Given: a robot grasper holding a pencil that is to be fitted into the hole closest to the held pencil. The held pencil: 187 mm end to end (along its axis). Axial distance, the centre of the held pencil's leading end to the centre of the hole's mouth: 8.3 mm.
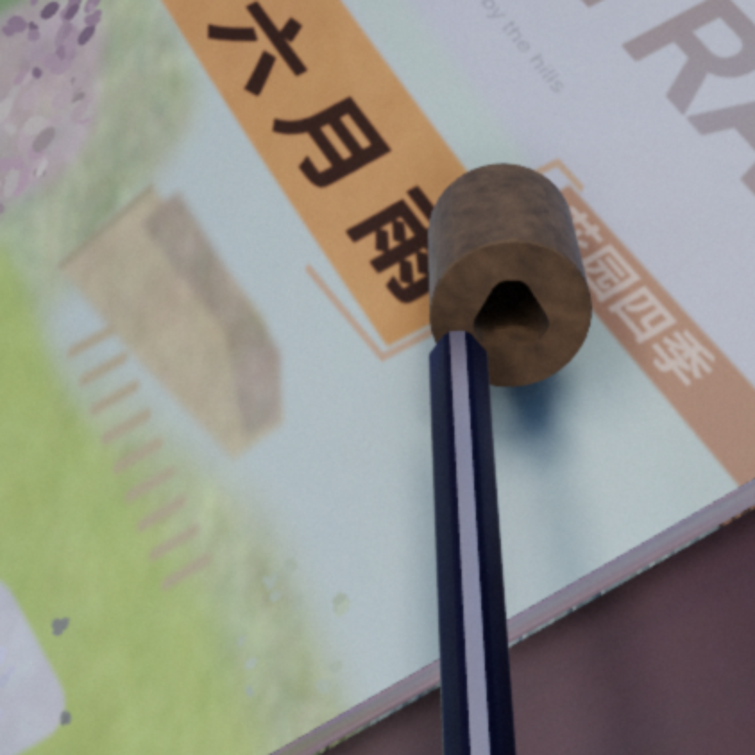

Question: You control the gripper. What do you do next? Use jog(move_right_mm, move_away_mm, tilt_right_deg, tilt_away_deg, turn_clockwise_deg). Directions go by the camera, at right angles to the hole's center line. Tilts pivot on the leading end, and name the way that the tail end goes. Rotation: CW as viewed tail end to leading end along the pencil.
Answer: jog(6.9, 0.2, 1, -19, 0)

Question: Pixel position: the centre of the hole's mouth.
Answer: (510, 317)

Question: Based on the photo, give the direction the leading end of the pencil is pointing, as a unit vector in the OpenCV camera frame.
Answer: [-0.04, -0.82, 0.57]

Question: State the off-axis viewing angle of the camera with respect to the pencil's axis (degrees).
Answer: 47.3 degrees

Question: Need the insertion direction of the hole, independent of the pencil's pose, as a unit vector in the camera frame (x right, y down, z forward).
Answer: [-0.02, -0.59, 0.81]

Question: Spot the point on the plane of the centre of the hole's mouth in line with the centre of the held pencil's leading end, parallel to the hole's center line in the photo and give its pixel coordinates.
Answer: (456, 320)

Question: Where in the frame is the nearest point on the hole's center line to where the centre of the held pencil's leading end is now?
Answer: (514, 348)
